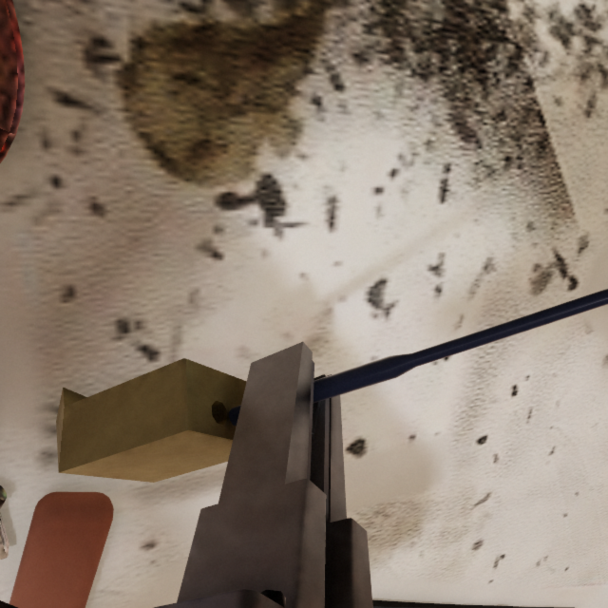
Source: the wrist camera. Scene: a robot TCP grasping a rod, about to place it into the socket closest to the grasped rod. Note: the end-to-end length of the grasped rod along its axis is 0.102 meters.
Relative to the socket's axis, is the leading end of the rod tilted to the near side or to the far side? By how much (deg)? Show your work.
Leading end at (234,417)
50 mm back along its center line: (409,361)
If it were straight, that would be at (409,360)
The difference has a component of 0.4 px to the near side
At about 1.22 px/mm, that's 0.4 / 1.22 = 0.3 mm
Its rear end leans asin(0.3 / 50) = 0° that way
Answer: 0°
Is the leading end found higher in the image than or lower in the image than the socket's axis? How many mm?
Lower, 2.4 mm
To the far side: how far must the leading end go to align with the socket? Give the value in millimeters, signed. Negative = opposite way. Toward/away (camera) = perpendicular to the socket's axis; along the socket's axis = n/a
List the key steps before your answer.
Leading end at (234,417), socket at (219,412)
Gap along the axis ≈ 0.7 mm
Pushed straight in, it lands at (232,417)
Its miss has a component of 11.2 px to the far side
Scale that way ≈ 2.3 px/mm
Offset = 11.2 / 2.3 = 4.9 mm
Answer: -4.9
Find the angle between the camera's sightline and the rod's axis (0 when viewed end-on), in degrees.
54°
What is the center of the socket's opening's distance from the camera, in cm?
14.0 cm
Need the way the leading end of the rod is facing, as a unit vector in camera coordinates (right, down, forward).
[-0.84, 0.34, 0.42]
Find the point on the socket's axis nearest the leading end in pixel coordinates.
(221,411)
